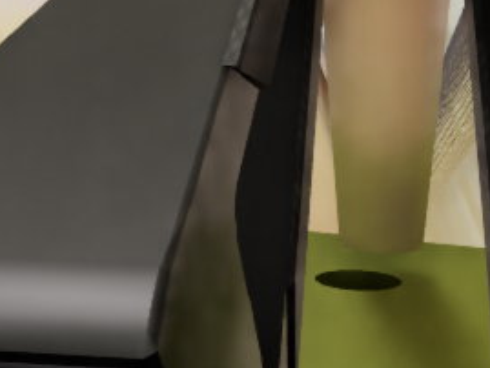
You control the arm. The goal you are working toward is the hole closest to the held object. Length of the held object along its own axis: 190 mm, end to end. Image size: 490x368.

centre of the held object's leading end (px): (381, 244)
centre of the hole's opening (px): (358, 280)
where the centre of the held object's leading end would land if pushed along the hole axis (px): (381, 258)
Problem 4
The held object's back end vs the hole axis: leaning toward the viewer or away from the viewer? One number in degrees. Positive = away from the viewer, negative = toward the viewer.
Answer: -5
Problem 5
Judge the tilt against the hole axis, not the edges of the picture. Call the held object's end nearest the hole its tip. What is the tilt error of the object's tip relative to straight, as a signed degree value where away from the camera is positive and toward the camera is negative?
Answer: +5°
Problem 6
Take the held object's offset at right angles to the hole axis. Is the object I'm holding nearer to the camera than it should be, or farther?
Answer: It's farther than it should be.
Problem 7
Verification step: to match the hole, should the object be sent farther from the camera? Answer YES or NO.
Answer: NO
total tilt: 5°
